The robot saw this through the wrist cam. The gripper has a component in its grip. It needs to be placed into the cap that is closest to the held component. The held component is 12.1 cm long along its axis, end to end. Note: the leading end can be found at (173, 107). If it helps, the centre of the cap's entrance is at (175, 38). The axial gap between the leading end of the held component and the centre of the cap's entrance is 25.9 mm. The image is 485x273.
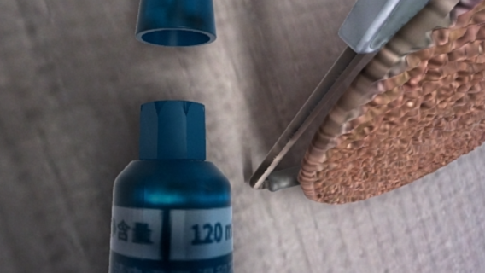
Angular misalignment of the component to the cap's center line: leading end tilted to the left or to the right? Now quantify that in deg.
1° left
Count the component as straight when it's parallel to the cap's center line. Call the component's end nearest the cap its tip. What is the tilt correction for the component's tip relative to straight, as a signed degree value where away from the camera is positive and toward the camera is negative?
-10°
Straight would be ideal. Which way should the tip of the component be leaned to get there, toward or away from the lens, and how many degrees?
Toward the lens, 10°
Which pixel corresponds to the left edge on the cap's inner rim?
(141, 38)
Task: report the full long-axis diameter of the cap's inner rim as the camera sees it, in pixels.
69
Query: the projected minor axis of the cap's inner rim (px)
17
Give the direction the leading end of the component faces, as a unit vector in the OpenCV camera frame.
[0.01, -0.97, 0.25]
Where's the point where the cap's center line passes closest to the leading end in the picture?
(174, 107)
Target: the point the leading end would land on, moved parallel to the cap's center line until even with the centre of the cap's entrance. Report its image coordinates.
(174, 38)
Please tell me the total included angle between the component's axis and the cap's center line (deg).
10
